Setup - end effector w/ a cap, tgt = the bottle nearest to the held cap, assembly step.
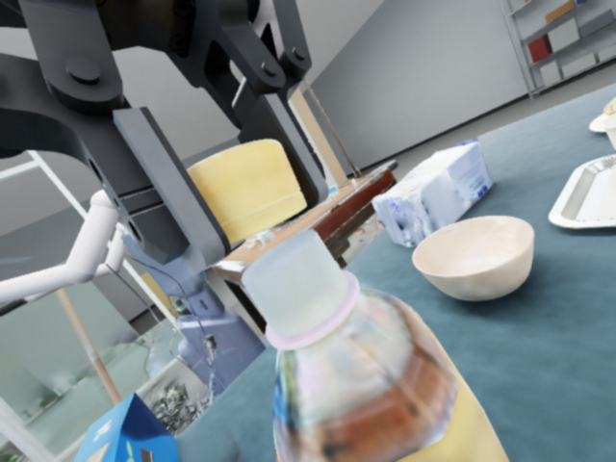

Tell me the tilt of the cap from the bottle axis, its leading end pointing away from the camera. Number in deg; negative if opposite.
-1
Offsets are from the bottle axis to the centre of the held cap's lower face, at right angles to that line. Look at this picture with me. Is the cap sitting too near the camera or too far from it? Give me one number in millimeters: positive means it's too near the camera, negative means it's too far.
-2.7 mm
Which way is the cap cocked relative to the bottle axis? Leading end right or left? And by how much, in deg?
left, 8°
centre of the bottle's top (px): (278, 253)
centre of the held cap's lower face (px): (260, 226)
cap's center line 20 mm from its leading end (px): (230, 165)
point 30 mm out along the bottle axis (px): (221, 166)
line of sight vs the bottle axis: 77°
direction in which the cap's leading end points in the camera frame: [0.39, 0.90, 0.18]
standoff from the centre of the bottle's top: 9.9 mm
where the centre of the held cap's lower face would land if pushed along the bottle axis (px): (277, 252)
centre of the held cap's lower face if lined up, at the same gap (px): (260, 226)
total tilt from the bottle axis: 8°
